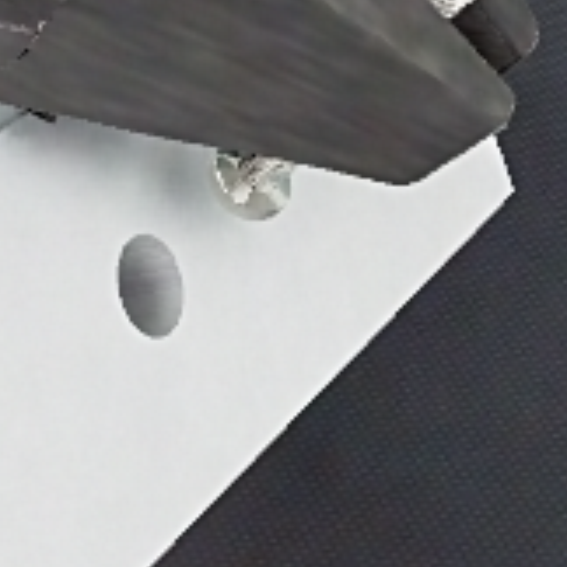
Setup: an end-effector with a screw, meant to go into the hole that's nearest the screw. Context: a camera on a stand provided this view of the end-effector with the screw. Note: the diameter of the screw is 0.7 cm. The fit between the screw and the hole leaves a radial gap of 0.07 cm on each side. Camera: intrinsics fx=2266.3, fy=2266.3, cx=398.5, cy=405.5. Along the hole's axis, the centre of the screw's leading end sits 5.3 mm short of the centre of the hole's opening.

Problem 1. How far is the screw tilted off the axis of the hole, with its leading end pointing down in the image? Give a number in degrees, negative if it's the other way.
21.4
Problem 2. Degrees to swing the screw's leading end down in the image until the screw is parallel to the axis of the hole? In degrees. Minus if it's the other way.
-21.4
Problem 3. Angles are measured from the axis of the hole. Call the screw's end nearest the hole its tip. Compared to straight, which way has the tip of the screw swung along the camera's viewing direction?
Away from the camera
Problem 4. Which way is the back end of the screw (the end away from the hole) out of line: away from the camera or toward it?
Toward it
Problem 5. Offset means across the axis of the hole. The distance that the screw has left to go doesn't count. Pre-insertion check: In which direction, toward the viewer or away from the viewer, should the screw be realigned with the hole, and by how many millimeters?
Toward the viewer, 6.7 mm
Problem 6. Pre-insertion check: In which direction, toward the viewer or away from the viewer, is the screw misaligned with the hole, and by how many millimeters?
Away from the viewer, 6.7 mm
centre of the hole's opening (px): (151, 286)
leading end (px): (237, 190)
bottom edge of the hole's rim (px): (162, 338)
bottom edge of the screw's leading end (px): (255, 228)
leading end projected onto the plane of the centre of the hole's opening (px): (185, 202)
